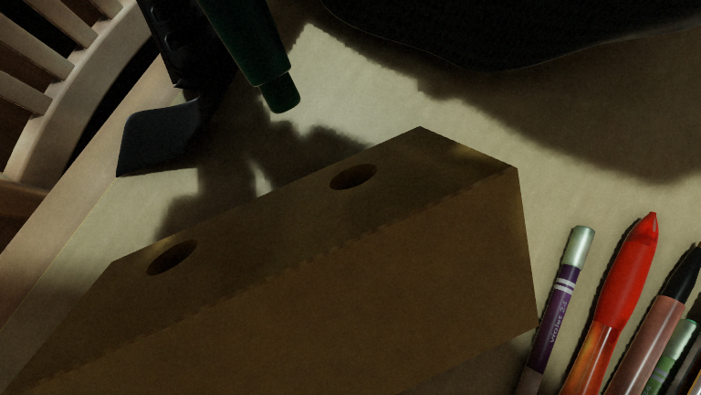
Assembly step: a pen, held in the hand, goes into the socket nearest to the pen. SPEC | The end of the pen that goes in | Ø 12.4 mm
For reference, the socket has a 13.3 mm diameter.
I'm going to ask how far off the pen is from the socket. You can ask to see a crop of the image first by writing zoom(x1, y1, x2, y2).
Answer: zoom(190, 0, 470, 280)
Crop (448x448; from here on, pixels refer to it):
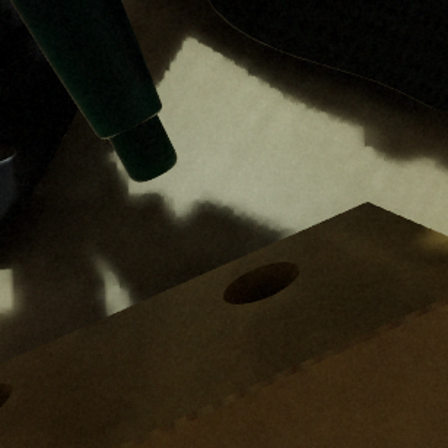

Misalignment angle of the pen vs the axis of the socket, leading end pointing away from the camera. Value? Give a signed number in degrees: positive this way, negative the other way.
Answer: 2

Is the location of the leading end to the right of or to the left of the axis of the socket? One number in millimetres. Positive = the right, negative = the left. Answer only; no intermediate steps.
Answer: -8.2

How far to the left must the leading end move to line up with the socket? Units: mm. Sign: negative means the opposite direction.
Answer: -8.2

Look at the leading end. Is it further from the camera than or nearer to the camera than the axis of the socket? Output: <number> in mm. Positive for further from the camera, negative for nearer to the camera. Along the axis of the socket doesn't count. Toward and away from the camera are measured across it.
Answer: 4.6

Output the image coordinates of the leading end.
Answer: (157, 173)

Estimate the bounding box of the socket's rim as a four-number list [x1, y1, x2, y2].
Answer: [223, 262, 299, 304]

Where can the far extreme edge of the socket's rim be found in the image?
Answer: (253, 269)

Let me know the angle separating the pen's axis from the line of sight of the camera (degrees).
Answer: 81 deg

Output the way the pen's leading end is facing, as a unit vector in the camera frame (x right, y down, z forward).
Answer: [0.39, 0.80, 0.46]

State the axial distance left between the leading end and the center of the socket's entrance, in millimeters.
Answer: 21.3 mm

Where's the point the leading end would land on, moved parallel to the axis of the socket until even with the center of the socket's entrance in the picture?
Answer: (211, 292)
